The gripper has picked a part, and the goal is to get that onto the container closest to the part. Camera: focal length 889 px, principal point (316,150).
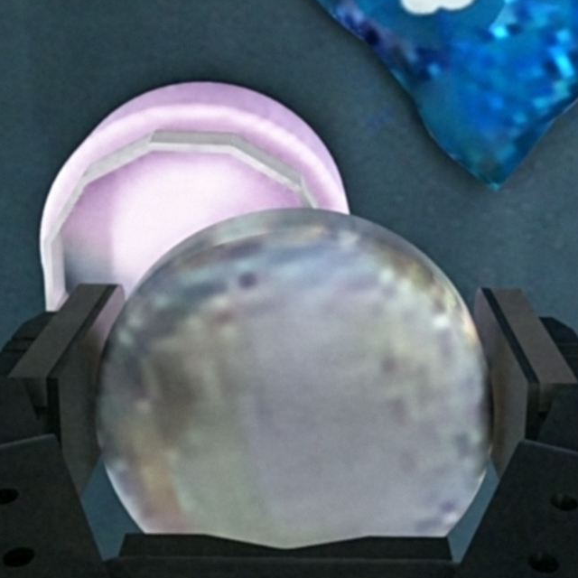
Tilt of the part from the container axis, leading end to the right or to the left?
right

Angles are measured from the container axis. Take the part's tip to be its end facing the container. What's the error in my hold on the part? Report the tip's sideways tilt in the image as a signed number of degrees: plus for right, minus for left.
2°

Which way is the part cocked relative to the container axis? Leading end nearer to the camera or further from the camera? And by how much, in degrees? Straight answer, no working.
5° further

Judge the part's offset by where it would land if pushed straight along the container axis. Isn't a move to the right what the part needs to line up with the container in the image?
No

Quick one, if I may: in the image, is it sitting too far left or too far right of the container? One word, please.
right

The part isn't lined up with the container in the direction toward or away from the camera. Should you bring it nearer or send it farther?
Nearer

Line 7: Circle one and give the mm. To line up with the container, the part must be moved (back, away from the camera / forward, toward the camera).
Forward, toward the camera, 4 mm
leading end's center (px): (295,390)
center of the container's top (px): (190,282)
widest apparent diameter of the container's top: 299 px
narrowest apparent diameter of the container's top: 263 px
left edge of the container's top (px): (40,265)
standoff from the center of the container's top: 25 mm
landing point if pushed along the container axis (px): (295,312)
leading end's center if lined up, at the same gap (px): (172,355)
